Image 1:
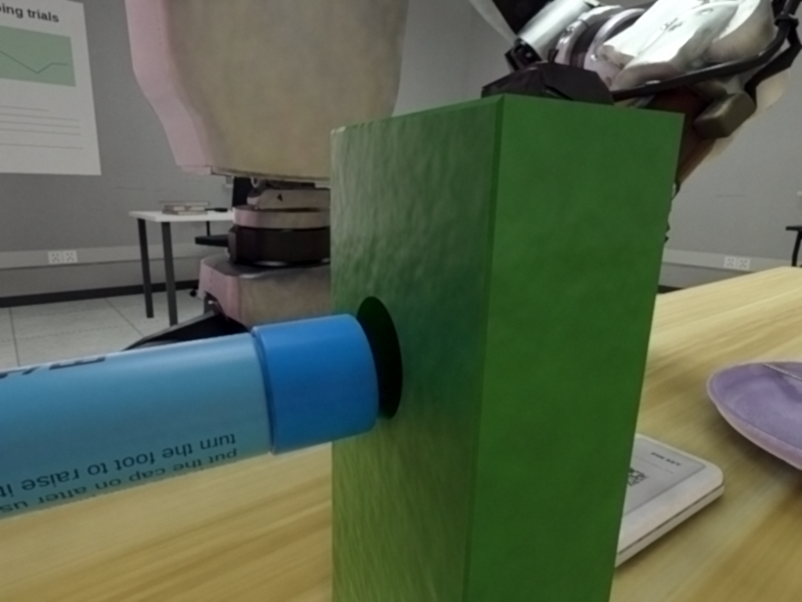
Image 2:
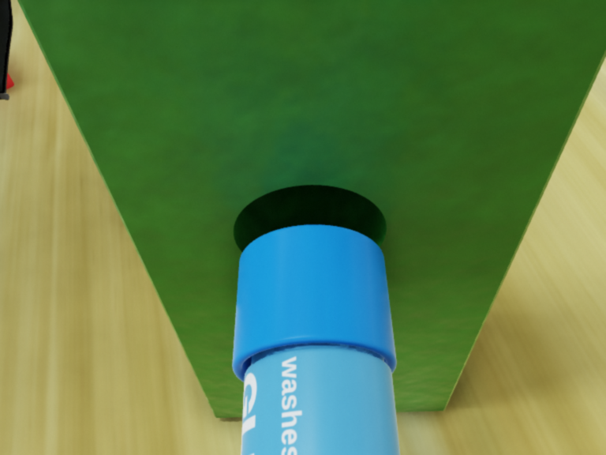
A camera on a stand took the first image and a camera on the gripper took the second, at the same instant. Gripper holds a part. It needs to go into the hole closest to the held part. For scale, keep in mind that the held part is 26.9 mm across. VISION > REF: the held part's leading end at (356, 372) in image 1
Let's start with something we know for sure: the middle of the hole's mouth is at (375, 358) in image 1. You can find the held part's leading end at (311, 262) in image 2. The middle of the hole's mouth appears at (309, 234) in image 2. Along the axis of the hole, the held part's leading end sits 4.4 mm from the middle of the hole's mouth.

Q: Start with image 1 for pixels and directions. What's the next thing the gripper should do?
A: Tilt the part's back end 2.9° toward the top of the picture, pivoting on its leading end. Move the part 2.6 mm toward the top of the picture and 0.9 mm to the near side. Then push it straight in.

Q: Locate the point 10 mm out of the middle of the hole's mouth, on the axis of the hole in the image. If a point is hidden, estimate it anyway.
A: (332, 363)

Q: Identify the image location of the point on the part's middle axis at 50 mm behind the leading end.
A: (97, 423)

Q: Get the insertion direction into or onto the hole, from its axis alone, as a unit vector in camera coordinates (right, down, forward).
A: [0.91, -0.08, 0.42]

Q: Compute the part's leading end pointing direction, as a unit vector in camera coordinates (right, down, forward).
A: [0.91, -0.13, 0.40]

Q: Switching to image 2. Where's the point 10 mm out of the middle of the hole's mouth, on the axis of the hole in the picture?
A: (311, 280)

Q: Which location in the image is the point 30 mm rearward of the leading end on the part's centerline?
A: (315, 429)

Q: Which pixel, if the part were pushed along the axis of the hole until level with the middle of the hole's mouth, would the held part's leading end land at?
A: (311, 242)

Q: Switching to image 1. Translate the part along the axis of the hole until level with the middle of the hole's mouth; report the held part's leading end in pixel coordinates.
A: (375, 369)
